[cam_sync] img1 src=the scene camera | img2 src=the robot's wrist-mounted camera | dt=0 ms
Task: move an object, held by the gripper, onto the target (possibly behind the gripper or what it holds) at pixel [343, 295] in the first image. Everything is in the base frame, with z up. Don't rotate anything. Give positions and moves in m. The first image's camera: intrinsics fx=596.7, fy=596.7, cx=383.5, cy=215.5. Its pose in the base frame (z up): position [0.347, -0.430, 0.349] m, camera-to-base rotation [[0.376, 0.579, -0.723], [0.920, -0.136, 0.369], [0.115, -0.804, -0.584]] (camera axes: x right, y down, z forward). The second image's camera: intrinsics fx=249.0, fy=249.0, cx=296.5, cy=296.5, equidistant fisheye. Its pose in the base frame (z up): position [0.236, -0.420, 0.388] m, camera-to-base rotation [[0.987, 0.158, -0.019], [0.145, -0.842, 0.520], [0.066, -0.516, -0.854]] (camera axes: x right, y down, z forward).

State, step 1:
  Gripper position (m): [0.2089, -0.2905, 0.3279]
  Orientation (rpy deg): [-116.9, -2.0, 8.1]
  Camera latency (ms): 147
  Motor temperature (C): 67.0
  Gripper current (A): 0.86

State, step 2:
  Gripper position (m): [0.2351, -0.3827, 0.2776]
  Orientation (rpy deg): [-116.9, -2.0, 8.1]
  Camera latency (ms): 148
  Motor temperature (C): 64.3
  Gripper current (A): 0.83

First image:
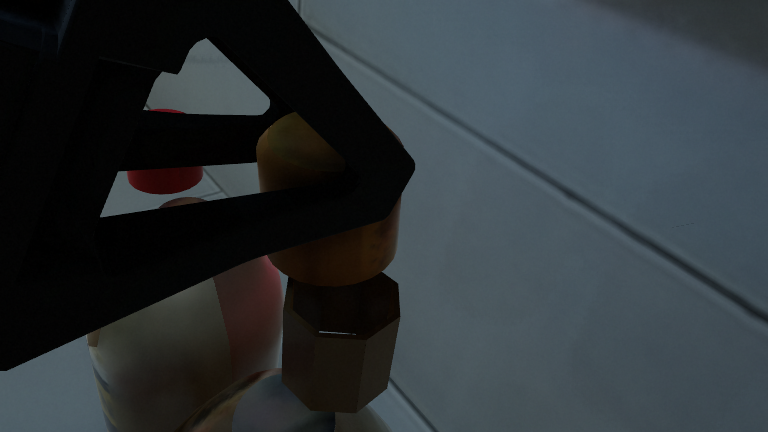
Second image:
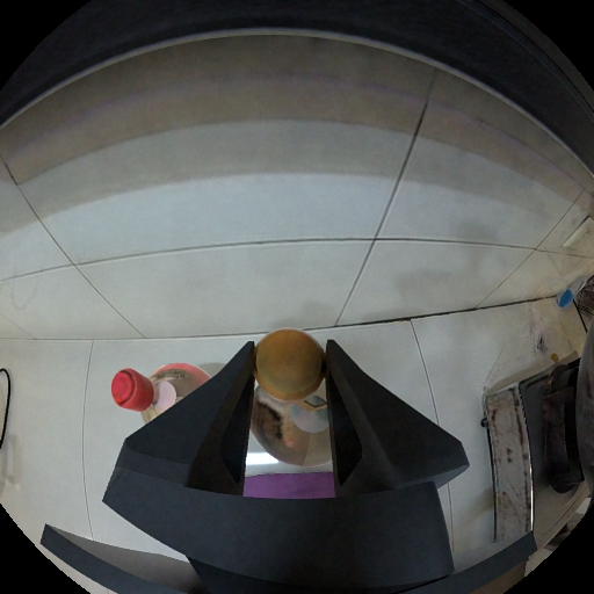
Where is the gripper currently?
[0.2351, -0.3827, 0.2776]

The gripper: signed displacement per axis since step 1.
[0.0262, -0.0922, -0.0503]

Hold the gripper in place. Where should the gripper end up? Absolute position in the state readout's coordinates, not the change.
[0.2351, -0.3827, 0.2776]

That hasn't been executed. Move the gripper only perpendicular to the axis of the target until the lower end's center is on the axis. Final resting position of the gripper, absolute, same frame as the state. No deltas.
[0.2510, -0.3848, 0.2776]
